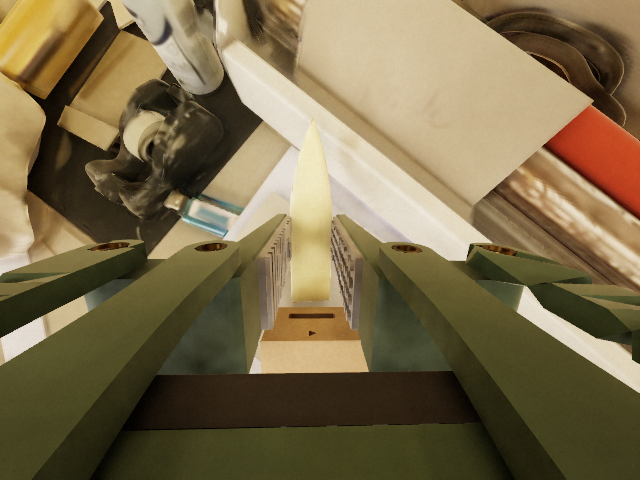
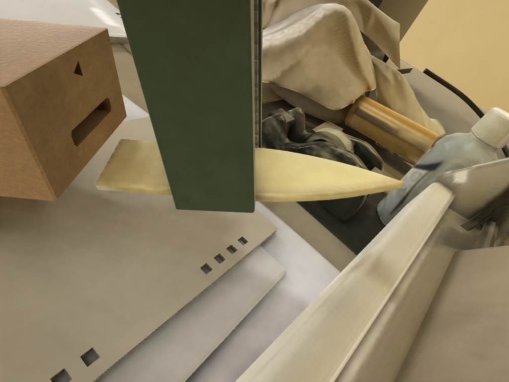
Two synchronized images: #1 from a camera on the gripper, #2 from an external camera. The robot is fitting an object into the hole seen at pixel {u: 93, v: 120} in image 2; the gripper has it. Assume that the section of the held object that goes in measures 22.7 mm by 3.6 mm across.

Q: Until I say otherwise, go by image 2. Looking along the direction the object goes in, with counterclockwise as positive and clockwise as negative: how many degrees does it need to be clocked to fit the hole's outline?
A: -9°
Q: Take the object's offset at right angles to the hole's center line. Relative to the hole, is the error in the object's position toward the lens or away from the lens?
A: Away from the lens
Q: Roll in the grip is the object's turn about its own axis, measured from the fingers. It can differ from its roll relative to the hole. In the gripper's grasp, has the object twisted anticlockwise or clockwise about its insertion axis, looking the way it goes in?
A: Anticlockwise
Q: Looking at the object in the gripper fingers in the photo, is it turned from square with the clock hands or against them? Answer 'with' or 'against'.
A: against
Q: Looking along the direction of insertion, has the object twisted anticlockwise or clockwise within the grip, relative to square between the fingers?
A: anticlockwise
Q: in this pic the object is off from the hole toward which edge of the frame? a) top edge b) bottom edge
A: b
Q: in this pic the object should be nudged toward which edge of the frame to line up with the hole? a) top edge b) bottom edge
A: a
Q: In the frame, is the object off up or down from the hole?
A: down
